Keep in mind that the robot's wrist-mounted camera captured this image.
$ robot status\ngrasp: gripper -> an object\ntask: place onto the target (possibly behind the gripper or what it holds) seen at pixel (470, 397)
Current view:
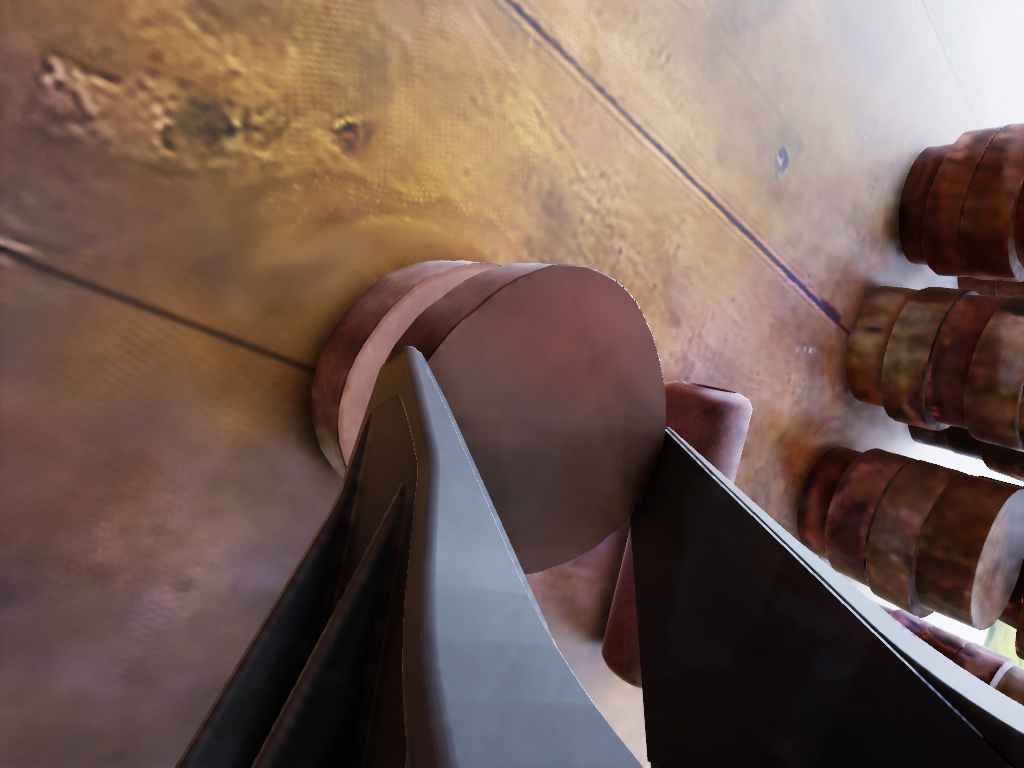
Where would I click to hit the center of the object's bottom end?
[505, 407]
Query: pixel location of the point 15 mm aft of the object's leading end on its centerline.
[537, 425]
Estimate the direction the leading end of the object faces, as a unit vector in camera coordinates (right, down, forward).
[-0.46, -0.22, 0.86]
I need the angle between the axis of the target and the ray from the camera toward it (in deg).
35°
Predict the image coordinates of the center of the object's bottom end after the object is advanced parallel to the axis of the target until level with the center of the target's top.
[471, 394]
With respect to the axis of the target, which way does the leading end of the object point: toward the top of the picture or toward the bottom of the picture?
up
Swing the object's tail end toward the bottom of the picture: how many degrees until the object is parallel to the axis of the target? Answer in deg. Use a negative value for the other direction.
-4
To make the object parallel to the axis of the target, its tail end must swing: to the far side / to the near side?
far side
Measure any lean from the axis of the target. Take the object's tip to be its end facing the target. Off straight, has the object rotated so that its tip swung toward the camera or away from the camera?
Away from the camera
